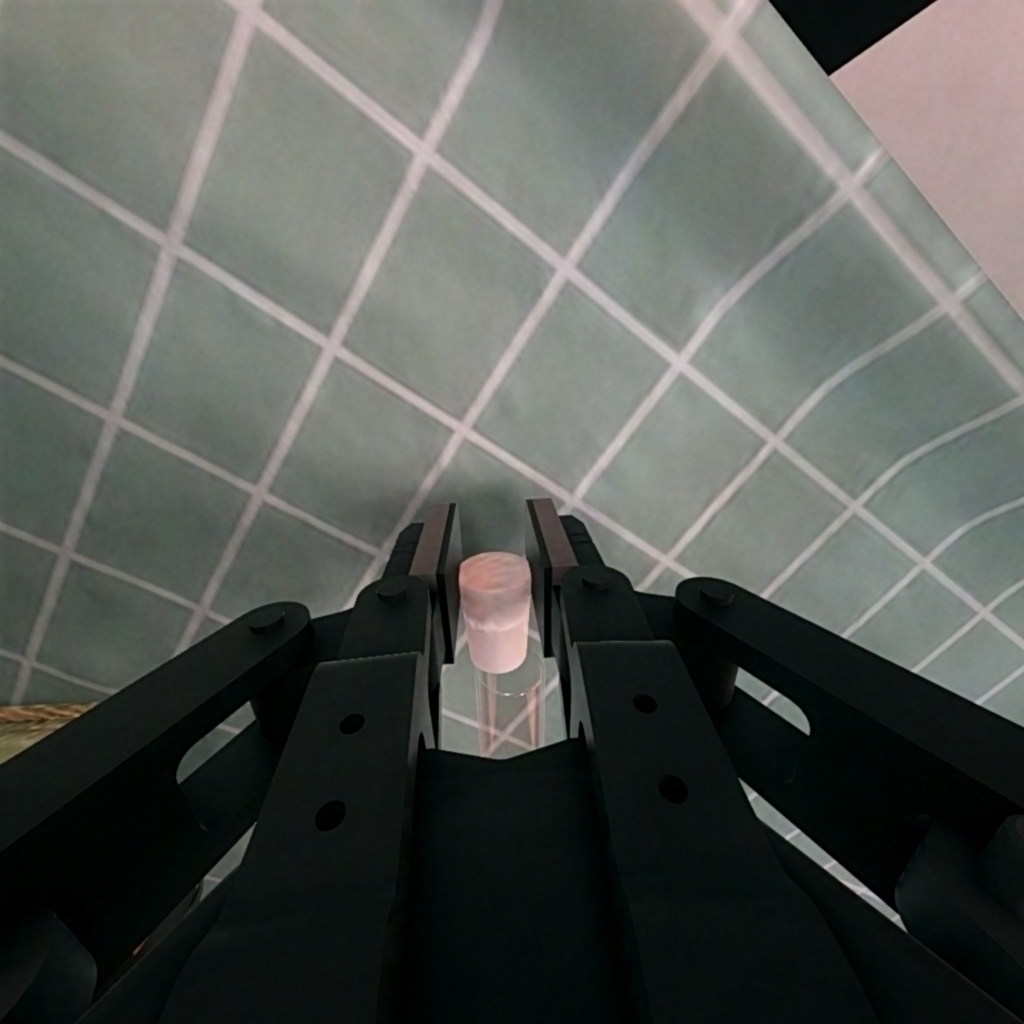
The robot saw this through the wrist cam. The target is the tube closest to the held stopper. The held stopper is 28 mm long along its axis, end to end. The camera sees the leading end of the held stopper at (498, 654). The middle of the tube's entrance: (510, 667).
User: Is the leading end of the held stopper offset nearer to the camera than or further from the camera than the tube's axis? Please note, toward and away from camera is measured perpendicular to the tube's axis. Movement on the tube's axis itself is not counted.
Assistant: further

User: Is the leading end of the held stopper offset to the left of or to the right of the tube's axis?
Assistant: left

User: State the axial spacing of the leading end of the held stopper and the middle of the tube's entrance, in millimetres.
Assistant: 2.3 mm

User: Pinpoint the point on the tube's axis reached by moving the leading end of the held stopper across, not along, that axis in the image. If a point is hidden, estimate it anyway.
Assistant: (509, 661)

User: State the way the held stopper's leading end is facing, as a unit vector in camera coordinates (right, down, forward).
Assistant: [0.02, 0.91, 0.41]

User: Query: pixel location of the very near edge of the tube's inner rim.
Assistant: (511, 693)

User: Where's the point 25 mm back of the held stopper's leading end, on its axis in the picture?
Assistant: (495, 579)

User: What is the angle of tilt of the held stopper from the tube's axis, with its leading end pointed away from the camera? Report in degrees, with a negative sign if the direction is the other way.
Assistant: 0

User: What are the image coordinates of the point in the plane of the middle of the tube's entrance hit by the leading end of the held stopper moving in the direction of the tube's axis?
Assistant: (498, 660)
